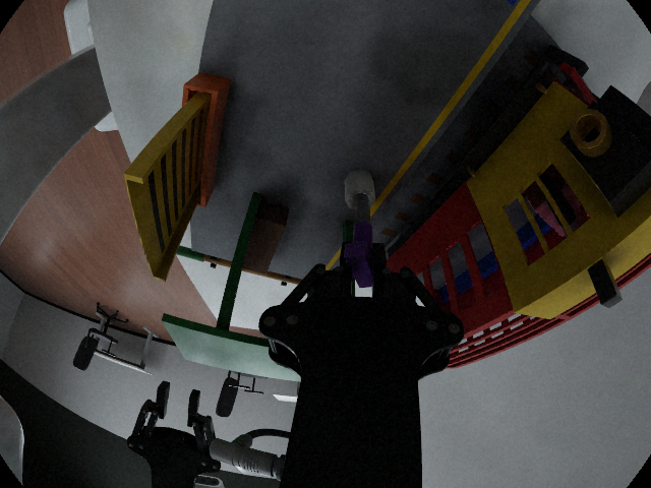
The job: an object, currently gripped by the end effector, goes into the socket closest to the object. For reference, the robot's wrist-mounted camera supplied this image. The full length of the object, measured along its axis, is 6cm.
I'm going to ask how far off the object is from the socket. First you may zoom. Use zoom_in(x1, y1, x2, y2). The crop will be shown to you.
zoom_in(290, 150, 400, 260)
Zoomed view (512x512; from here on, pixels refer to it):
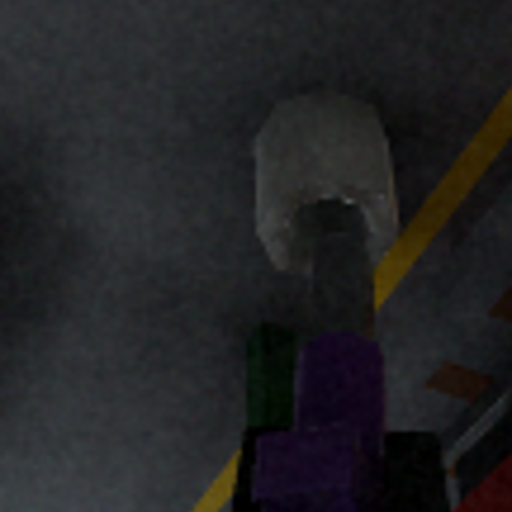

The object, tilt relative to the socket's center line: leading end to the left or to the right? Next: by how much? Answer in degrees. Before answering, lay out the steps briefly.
Leading end at (343, 244)
50 mm back along its center line: (337, 508)
If it were straight, that would be at (361, 511)
The difference has a component of 23.6 px to the left
At about 7.62 px/mm, that's 23.6 / 7.62 = 3.1 mm
Its rear end leans asin(3.1 / 50) = 4° that way, so its leading end points to the right
Answer: Right, 4 degrees

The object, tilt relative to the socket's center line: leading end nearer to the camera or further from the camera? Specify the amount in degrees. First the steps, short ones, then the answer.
Leading end at (343, 244)
50 mm back along its center line: (337, 508)
If it were straight, that would be at (361, 511)
The difference has a component of 3.3 px nearer to the camera
At about 4.25 px/mm, that's 3.3 / 4.25 = 0.8 mm
Its rear end leans asin(0.8 / 50) = 1° that way, so its leading end points further from the camera
Answer: Further, 1 degree

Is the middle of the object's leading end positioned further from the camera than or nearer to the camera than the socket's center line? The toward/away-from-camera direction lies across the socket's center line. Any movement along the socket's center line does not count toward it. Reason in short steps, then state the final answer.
Leading end at (343, 244), socket at (328, 234)
Gap along the axis ≈ 8.1 mm
Pushed straight in, it lands at (340, 209)
Its miss has a component of 23.4 px nearer to the camera
Scale that way ≈ 4.49 px/mm
Offset = 23.4 / 4.49 = 5.2 mm
Answer: Nearer

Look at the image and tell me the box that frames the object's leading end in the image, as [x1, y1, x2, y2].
[317, 225, 369, 263]

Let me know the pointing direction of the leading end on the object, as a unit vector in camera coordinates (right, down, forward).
[0.11, -0.79, 0.61]
